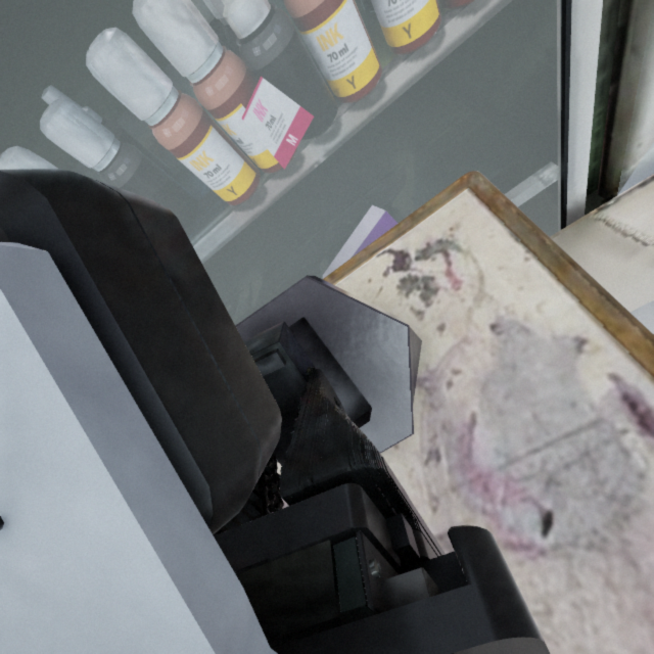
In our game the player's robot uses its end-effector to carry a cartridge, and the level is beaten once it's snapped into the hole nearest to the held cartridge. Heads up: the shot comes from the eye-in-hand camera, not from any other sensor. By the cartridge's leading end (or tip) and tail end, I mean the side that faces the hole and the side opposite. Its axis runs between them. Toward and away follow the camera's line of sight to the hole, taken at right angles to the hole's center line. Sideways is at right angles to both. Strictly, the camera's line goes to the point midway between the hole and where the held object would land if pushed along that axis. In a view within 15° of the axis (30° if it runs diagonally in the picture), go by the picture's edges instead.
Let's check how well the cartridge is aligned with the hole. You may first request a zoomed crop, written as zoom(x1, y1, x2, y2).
zoom(150, 260, 400, 510)
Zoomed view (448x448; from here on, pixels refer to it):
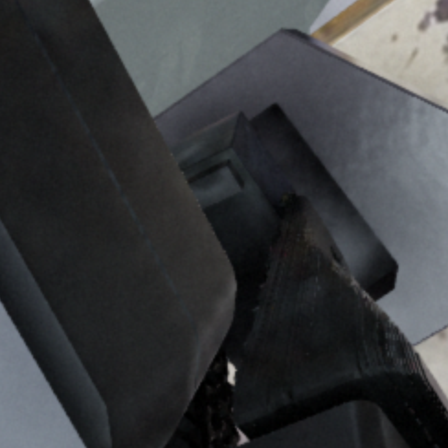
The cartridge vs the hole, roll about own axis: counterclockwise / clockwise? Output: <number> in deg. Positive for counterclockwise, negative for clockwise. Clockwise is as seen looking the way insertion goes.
-8
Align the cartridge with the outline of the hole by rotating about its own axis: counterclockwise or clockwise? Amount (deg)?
counterclockwise, 8 degrees
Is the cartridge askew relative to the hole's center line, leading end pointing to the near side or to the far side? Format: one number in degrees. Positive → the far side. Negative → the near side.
-10
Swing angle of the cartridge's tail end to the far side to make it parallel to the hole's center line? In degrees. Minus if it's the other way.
-10
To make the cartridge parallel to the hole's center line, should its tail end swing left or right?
left
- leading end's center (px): [252, 226]
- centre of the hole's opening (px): [297, 224]
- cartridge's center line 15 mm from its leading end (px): [247, 263]
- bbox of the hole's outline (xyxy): [185, 103, 395, 341]
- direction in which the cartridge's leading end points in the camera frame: [-0.01, -0.39, 0.92]
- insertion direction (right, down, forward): [0.10, -0.14, 0.99]
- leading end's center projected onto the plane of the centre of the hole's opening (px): [259, 217]
